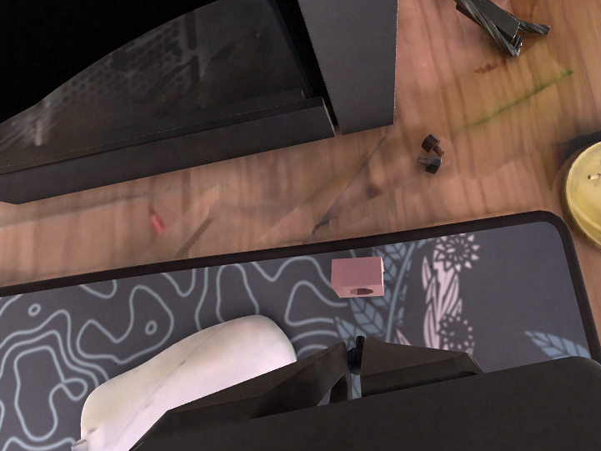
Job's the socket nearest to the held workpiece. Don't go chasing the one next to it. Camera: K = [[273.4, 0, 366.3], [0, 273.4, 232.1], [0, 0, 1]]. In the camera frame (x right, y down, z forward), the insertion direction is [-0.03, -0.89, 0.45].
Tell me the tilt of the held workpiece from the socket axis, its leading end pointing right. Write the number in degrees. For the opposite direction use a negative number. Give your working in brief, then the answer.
Leading end at x=360, y=337
10 mm back along its center line: x=359, y=360
If it were straight, that would be at x=361, y=363
The difference has a component of 1.6 px left
At about 2.39 px/mm, that's 1.6 / 2.39 = 0.7 mm
Its back end leans asin(0.7 / 10) = 4° that way, so its leading end points right
Final answer: 4
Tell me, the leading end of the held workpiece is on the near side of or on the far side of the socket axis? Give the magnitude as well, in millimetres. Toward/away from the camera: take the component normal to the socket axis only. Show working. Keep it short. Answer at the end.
Leading end at x=360, y=337, socket at x=360, y=291
Gap along the axis ≈ 18.5 mm
Pushed straight in, it lands at x=360, y=296
Its miss has a component of 4.3 px to the far side
Scale that way ≈ 0.55 px/mm
Offset = 4.3 / 0.55 = 7.8 mm
Final answer: far side, 7.8 mm
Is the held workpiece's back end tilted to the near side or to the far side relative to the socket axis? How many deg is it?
near side, 24°
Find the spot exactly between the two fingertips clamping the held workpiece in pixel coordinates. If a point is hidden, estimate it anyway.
x=359, y=354
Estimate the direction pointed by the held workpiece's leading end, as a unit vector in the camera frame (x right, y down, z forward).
[0.03, -0.63, 0.78]
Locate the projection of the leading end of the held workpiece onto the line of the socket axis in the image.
x=361, y=335
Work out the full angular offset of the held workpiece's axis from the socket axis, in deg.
25°
